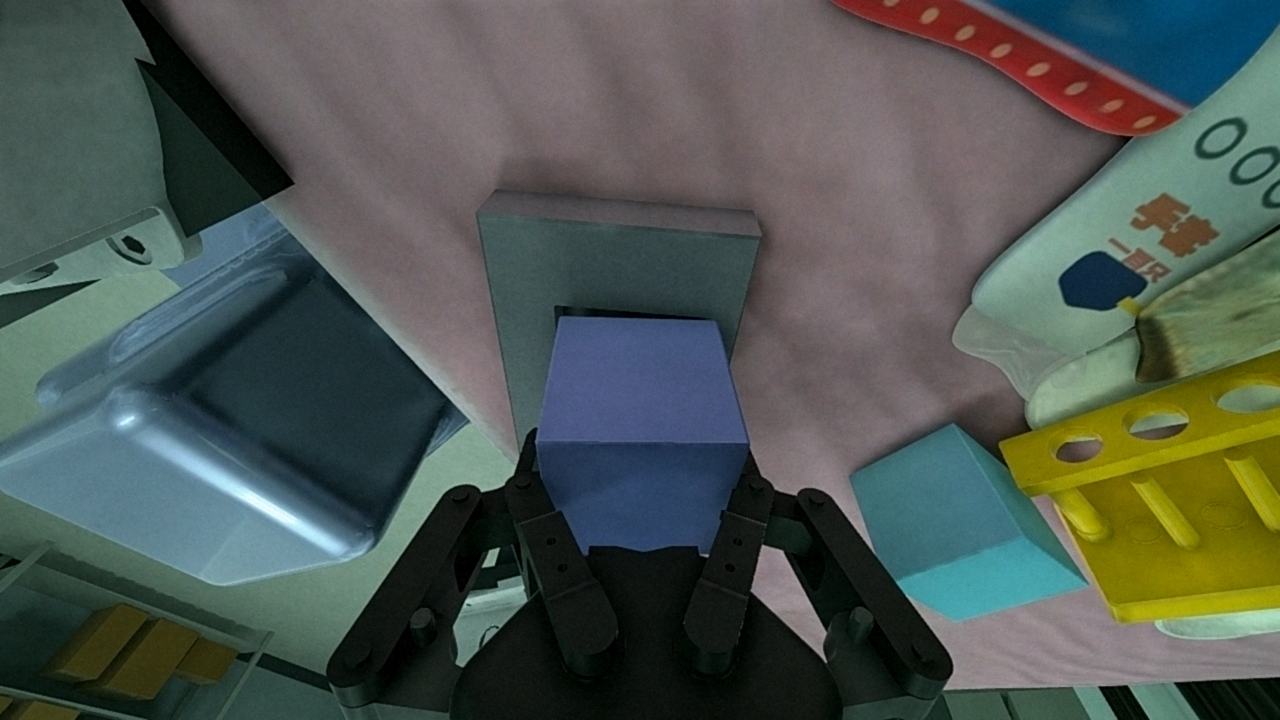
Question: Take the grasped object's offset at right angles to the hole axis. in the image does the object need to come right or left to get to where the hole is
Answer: left
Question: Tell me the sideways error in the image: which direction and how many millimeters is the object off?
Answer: Right, 3.2 mm
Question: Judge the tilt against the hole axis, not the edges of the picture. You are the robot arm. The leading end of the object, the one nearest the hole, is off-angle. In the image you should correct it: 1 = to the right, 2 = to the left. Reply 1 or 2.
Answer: 1
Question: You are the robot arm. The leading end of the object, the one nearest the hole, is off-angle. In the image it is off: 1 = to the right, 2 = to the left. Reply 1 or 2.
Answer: 2
